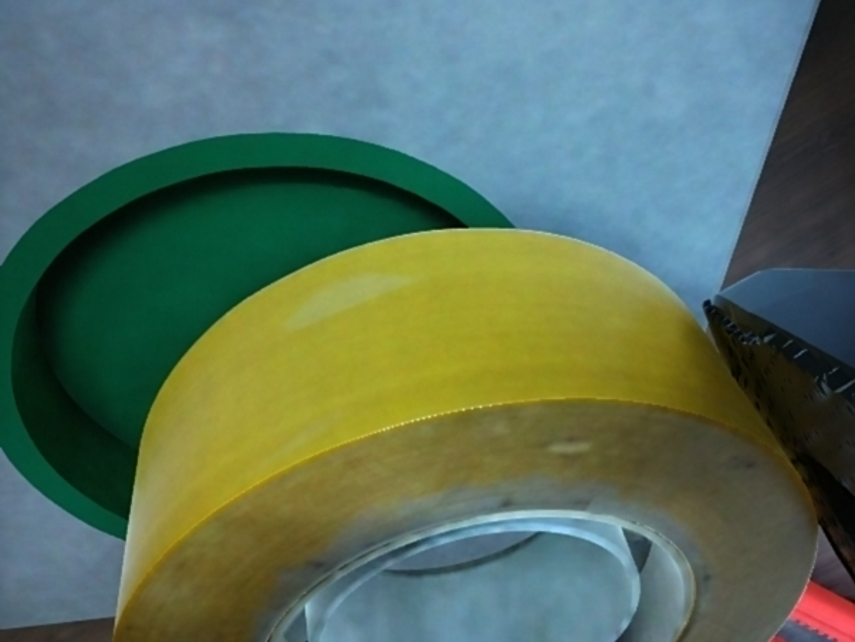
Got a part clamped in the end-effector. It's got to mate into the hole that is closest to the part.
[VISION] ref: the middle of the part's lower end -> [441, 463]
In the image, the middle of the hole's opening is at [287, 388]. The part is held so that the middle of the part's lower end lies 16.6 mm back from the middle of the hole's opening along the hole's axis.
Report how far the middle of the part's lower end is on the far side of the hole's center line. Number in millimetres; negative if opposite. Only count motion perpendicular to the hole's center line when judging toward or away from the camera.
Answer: -2.6
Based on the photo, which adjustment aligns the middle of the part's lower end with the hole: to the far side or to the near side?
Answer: far side
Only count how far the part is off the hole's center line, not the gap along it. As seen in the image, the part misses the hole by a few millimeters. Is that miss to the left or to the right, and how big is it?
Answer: To the right, 14.7 mm
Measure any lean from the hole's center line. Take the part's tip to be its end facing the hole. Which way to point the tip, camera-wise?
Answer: Away from the camera.
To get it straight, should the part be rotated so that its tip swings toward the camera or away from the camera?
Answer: Away from the camera
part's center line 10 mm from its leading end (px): [461, 552]
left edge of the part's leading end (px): [147, 510]
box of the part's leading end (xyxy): [140, 226, 713, 620]
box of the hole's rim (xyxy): [11, 166, 528, 546]
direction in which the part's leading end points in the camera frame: [-0.18, -0.62, 0.77]
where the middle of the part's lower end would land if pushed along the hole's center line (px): [415, 352]
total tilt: 2°
